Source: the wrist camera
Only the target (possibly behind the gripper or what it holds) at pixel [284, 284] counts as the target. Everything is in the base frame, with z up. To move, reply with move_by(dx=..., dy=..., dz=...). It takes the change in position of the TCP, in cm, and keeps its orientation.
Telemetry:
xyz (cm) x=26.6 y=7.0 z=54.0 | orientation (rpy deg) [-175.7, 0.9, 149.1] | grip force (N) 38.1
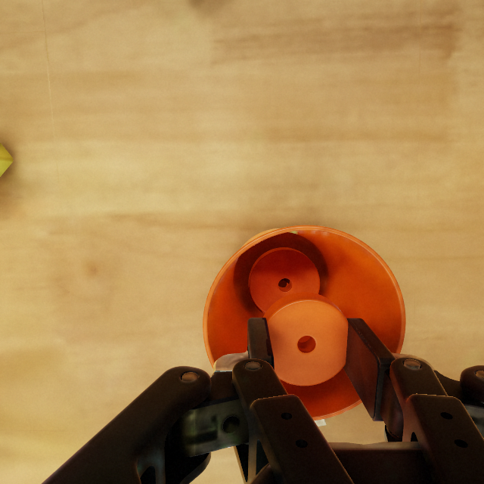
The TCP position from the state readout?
x=26.6 y=7.0 z=54.0

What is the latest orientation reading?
[-175.7, 0.9, 149.1]

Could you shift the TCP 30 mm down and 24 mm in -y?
move_by(dx=0.0, dy=-2.4, dz=-3.0)
